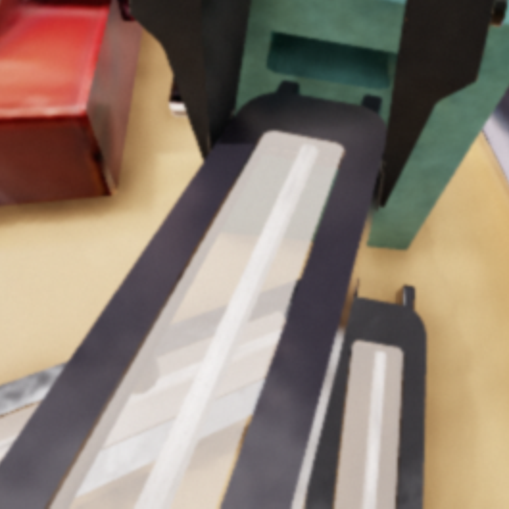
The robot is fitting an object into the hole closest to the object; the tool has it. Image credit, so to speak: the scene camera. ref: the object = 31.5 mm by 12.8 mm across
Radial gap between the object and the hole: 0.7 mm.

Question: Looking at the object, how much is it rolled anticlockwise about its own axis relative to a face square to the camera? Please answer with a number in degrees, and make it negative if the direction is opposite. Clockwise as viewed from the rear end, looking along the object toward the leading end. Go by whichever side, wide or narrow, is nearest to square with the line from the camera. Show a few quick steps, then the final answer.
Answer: Across its leading end, its midline runs from (282, 92) to (381, 109)
Square to the camera, that would run from (284, 80) to (378, 121)
So it's rolled about 17° anticlockwise
So: 17

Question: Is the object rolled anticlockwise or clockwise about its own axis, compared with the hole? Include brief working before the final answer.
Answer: Across its leading end, its midline runs from (282, 92) to (381, 109)
Matched to the hole, that would run from (283, 84) to (380, 117)
So it's rolled about 11° anticlockwise
So: Anticlockwise

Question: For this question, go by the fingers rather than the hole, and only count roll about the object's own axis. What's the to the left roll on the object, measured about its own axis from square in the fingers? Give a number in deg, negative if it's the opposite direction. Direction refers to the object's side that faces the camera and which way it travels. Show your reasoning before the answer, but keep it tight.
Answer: Across its leading end, its midline runs from (282, 92) to (381, 109)
Square in the fingers, that would run from (282, 90) to (381, 111)
So it's rolled about 2° to the left
So: 2

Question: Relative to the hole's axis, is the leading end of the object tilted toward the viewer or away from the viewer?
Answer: Away

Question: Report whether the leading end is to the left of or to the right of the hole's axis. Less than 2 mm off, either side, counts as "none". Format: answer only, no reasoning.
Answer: none
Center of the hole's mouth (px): (332, 62)
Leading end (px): (331, 100)
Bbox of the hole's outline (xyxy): [265, 30, 401, 91]
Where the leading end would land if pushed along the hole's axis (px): (334, 61)
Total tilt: 15°
